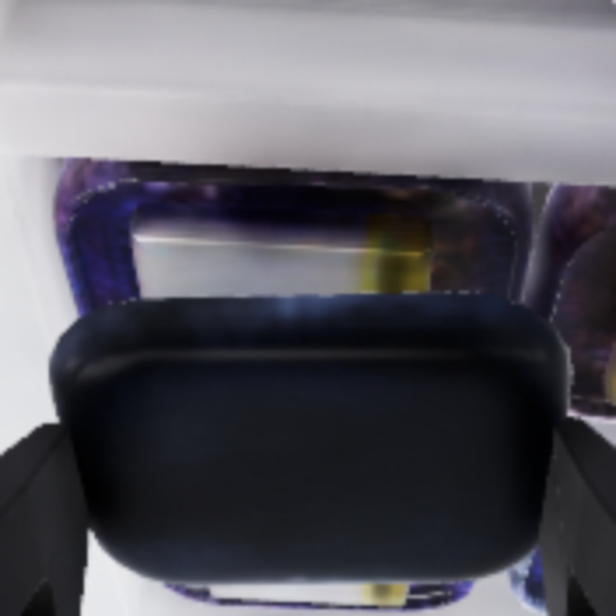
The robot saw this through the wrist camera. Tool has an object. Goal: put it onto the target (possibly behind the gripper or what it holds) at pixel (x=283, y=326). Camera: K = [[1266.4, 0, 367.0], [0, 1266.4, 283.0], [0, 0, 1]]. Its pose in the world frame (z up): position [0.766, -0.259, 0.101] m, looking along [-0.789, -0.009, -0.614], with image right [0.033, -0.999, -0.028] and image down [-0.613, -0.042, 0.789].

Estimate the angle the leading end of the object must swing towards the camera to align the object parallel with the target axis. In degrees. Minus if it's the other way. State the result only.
10.5
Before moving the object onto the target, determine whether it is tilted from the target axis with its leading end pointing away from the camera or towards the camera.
away
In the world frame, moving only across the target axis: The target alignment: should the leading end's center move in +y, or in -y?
+y
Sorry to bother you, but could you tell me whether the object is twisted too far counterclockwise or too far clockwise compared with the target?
Counterclockwise
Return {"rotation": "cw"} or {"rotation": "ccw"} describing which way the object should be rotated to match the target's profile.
{"rotation": "cw"}
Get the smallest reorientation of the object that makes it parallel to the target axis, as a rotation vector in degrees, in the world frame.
[-1, -10, 0]
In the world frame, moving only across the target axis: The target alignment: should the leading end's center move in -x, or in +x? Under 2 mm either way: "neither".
-x
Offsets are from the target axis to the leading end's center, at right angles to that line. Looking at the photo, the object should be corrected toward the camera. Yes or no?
No
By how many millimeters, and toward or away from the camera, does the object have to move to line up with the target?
3.1 mm away from the camera.
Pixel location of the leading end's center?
(315, 446)
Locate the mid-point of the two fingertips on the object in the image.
(313, 472)
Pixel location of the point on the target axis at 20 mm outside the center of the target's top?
(269, 500)
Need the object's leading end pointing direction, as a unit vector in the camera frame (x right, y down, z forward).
[0.00, -0.66, 0.75]
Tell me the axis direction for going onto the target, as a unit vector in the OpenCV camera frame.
[0.03, -0.79, 0.61]
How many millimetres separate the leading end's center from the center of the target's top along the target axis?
15.7 mm
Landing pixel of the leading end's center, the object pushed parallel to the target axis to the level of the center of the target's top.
(323, 311)
